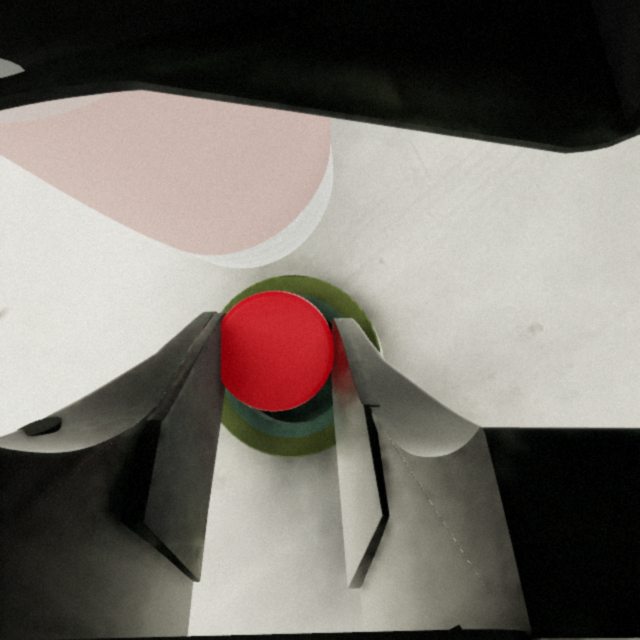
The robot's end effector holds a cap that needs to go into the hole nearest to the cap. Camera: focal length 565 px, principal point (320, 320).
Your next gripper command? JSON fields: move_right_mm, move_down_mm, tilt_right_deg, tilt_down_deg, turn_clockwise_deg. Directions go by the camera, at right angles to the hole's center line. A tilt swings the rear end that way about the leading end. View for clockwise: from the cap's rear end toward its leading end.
{"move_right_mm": 1.3, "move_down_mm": 4.2, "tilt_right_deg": -10, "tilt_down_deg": -8, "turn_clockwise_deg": 0}
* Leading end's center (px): (275, 348)
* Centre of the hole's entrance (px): (289, 364)
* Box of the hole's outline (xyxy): [233, 306, 347, 423]
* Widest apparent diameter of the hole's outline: 118 px
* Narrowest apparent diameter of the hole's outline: 114 px
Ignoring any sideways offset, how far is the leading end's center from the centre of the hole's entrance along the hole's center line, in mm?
Can't tell exactly when looking along the axis: roughly 9 to 27 mm. A side view would settle it.
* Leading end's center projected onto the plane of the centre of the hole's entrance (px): (285, 350)
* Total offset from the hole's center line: 4.4 mm
